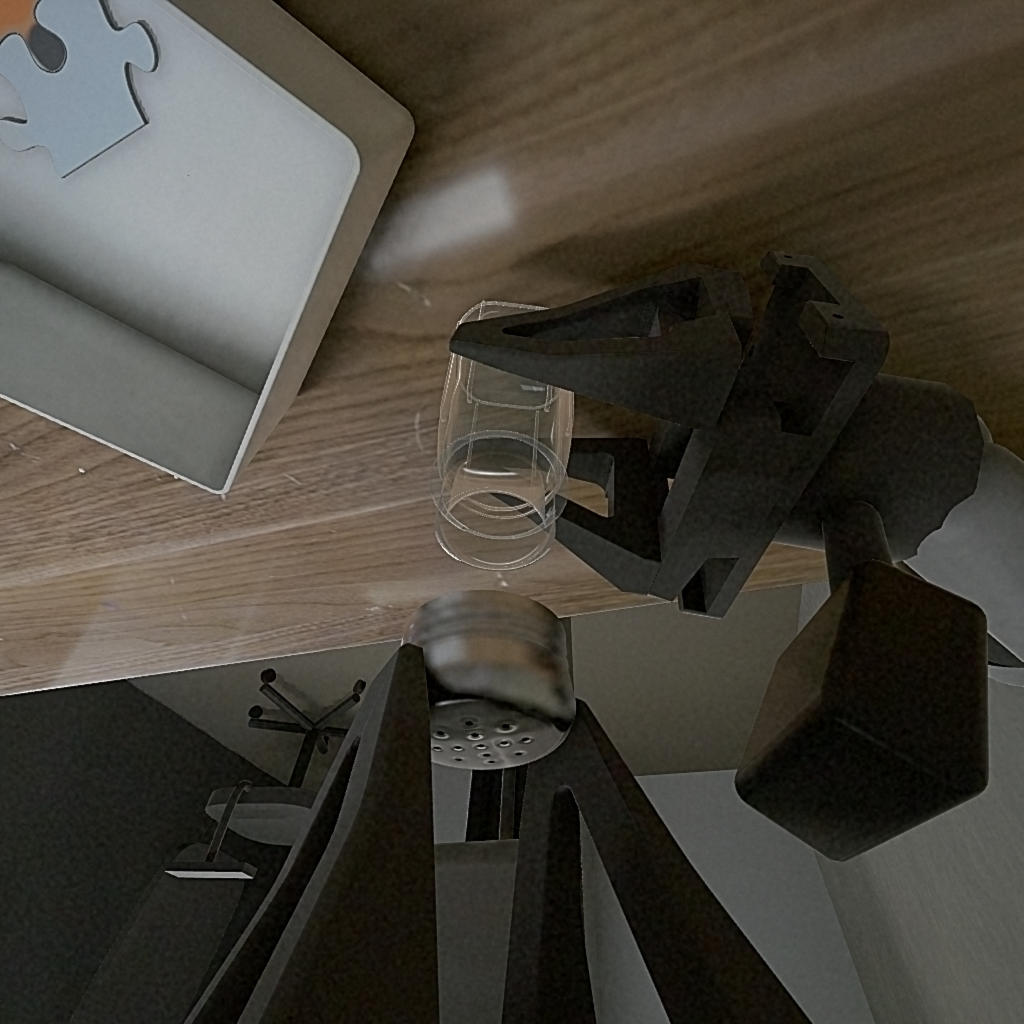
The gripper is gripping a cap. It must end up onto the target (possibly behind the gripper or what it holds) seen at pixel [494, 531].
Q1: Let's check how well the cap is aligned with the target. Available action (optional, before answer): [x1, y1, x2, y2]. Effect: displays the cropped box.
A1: [260, 370, 680, 790]
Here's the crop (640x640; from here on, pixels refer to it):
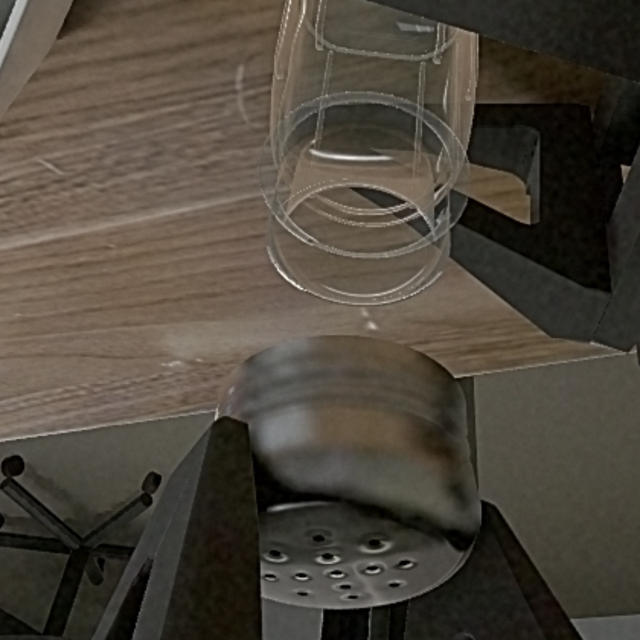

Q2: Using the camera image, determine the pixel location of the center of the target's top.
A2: [357, 245]

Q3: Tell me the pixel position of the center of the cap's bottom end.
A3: [342, 412]

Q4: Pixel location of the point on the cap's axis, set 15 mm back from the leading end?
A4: [338, 519]

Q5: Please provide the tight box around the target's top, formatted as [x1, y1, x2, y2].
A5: [265, 175, 449, 306]

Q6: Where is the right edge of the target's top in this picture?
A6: [450, 255]

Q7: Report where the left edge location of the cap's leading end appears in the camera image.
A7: [217, 406]

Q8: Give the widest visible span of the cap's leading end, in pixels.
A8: 248

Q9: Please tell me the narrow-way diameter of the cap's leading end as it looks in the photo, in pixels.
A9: 142

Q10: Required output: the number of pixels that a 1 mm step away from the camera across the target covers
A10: 4.4

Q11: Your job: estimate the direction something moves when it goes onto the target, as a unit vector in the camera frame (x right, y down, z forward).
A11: [0.05, -0.67, 0.74]

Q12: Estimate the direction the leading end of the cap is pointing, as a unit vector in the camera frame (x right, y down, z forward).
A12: [-0.01, -0.67, 0.74]

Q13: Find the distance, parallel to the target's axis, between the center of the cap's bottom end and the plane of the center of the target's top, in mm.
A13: 30 mm

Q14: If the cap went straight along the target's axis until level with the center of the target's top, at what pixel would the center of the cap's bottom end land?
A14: [358, 253]

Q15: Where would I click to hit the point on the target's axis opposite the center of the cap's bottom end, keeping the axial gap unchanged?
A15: [341, 404]

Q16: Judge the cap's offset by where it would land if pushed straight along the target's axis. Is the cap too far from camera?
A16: Yes

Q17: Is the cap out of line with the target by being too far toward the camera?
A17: No

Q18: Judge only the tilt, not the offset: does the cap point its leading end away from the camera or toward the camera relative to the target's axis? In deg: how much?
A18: 0 degrees

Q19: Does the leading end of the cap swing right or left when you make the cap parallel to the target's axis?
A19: Right
